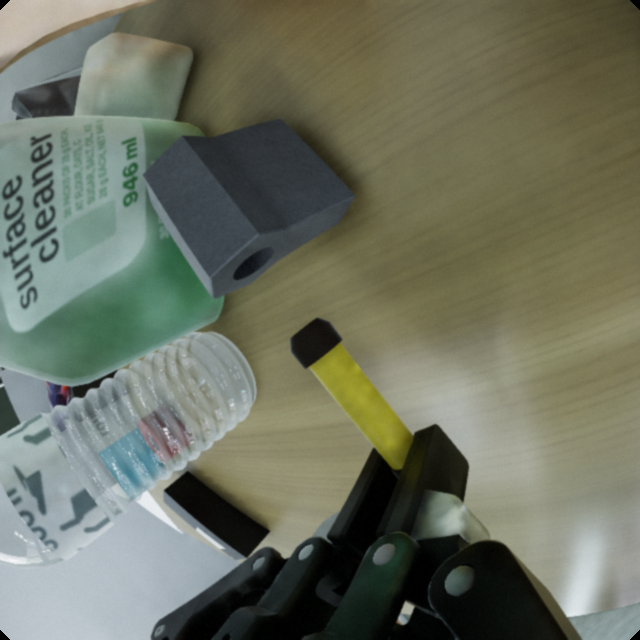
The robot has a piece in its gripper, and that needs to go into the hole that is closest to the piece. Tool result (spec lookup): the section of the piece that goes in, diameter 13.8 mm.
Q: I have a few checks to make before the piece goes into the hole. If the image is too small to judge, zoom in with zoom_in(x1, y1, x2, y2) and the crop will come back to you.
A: zoom_in(140, 200, 430, 490)
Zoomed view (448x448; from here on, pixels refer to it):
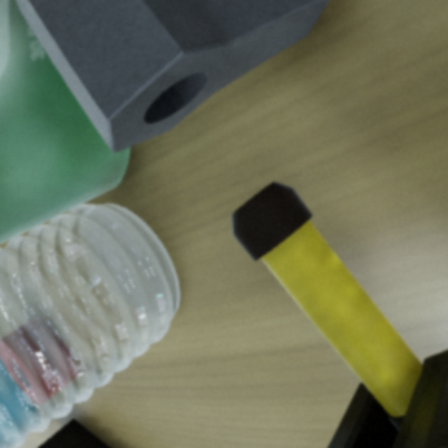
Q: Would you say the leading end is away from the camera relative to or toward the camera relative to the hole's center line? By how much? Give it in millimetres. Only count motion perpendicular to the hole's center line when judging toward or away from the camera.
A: toward, 4 mm
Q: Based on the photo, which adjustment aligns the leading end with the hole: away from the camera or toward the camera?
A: away
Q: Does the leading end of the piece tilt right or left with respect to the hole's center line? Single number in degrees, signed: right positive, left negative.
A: -1
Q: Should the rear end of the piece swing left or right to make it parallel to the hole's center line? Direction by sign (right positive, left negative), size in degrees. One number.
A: -1
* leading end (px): (252, 198)
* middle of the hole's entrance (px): (176, 98)
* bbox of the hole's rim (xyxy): [143, 72, 208, 123]
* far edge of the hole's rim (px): (182, 107)
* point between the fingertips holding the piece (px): (435, 394)
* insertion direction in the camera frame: [-0.61, -0.79, 0.04]
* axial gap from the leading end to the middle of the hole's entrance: 25 mm
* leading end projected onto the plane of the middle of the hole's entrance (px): (172, 93)
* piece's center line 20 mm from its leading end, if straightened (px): (319, 284)
